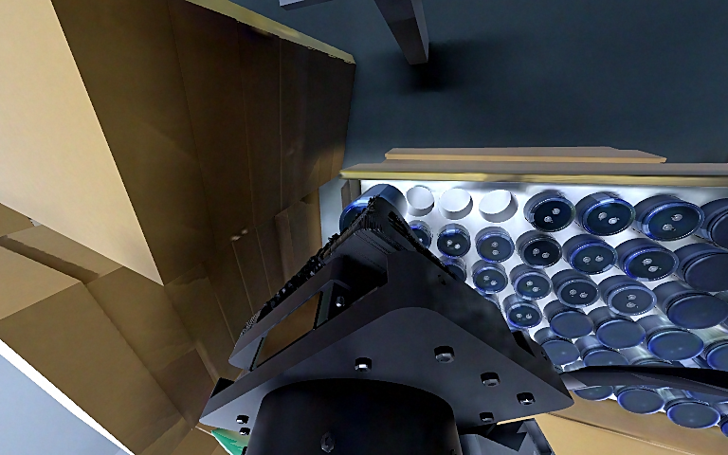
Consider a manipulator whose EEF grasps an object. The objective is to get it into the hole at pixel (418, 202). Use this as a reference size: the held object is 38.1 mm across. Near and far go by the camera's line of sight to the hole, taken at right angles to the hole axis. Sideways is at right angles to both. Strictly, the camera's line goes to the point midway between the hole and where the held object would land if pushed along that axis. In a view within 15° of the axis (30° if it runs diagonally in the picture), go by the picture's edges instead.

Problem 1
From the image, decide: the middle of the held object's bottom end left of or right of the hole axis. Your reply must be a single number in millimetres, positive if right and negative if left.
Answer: -27.4
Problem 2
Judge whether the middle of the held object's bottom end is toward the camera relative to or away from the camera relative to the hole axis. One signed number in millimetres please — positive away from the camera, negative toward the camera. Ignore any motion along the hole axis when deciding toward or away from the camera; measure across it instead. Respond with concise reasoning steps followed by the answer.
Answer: Leading end at (384, 206), hole at (418, 202)
Gap along the axis ≈ 108.7 mm
Pushed straight in, it lands at (404, 180)
Its miss has a component of 13.0 px toward the camera
Scale that way ≈ 0.8 px/mm
Offset = 13.0 / 0.8 = 16.2 mm
Answer: -16.2
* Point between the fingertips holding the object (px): (364, 222)
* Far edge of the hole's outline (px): (410, 215)
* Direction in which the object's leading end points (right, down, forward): [0.30, -0.37, 0.88]
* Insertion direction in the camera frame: [0.31, -0.37, 0.87]
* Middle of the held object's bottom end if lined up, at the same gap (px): (404, 237)
